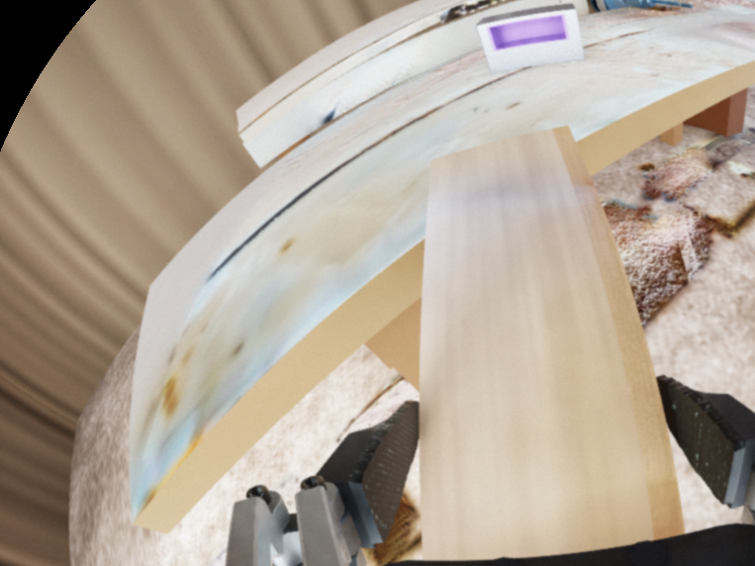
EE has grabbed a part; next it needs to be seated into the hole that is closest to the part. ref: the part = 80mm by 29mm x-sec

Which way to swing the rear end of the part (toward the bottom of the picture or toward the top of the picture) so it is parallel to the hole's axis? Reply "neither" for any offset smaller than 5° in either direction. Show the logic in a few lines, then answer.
Leading end at (504, 160)
50 mm back along its center line: (513, 214)
If it were straight, that would be at (494, 211)
The difference has a component of 3.1 px toward the bottom of the picture
At about 1.54 px/mm, that's 3.1 / 1.54 = 2.0 mm
Its rear end leans asin(2.0 / 50) = 2° that way, so its leading end points toward the top of the picture
So: neither
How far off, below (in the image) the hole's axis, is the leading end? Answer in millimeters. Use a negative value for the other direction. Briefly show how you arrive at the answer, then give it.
Leading end at (504, 160), hole at (528, 32)
Gap along the axis ≈ 265.3 mm
Pushed straight in, it lands at (527, 51)
Its miss has a component of 19.7 px toward the bottom of the picture
Scale that way ≈ 0.77 px/mm
Offset = 19.7 / 0.77 = 25.6 mm
So: 25.6
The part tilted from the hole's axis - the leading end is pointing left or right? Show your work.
Leading end at (504, 160)
50 mm back along its center line: (513, 214)
If it were straight, that would be at (494, 211)
The difference has a component of 18.4 px right
At about 2.03 px/mm, that's 18.4 / 2.03 = 9.1 mm
Its rear end leans asin(9.1 / 50) = 10° that way, so its leading end points left
So: Left
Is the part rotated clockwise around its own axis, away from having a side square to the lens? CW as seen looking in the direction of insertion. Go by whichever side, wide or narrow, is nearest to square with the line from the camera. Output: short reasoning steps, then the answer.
Across its leading end, its midline runs from (440, 177) to (571, 145)
Square to the camera, that would run from (437, 171) to (572, 152)
So it's rolled about 7° counterclockwise
So: No
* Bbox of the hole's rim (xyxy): [489, 15, 566, 49]
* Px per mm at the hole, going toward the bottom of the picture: 0.8
